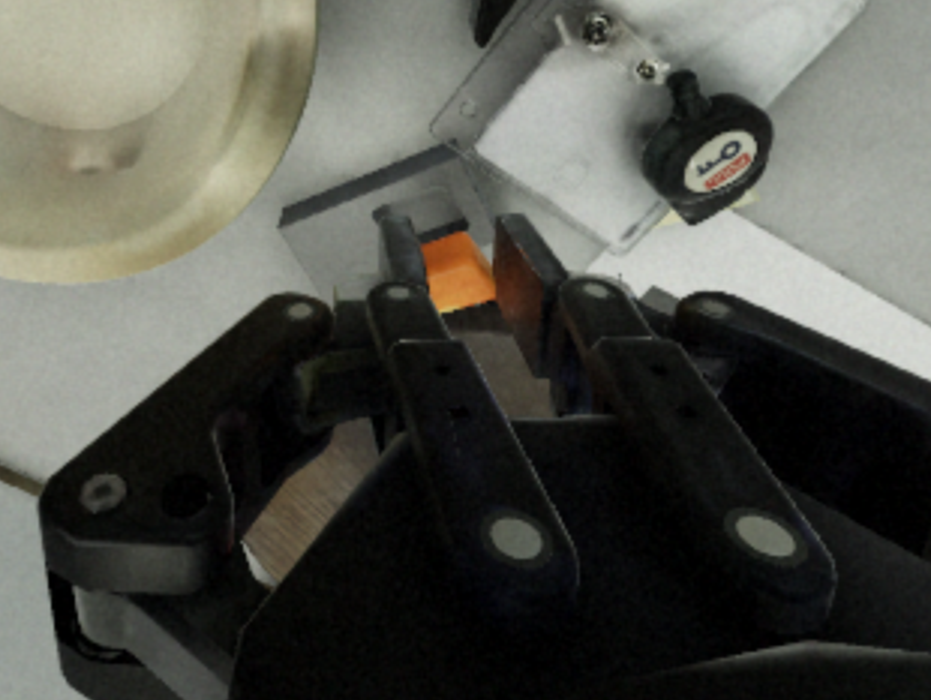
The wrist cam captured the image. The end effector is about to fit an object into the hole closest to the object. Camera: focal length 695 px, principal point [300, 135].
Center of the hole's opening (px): [420, 220]
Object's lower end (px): [442, 259]
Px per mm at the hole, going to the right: 3.5
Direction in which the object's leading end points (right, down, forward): [0.08, -0.55, 0.83]
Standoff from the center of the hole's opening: 19.9 mm
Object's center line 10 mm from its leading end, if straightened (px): [445, 283]
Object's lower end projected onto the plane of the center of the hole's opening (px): [438, 217]

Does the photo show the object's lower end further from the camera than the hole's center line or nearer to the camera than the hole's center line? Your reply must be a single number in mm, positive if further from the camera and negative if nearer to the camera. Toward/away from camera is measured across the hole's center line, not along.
-0.5

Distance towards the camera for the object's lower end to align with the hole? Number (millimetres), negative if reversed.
-0.5

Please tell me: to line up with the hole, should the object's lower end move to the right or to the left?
Left

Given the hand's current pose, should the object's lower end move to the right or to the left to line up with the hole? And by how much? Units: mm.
5.2 mm left
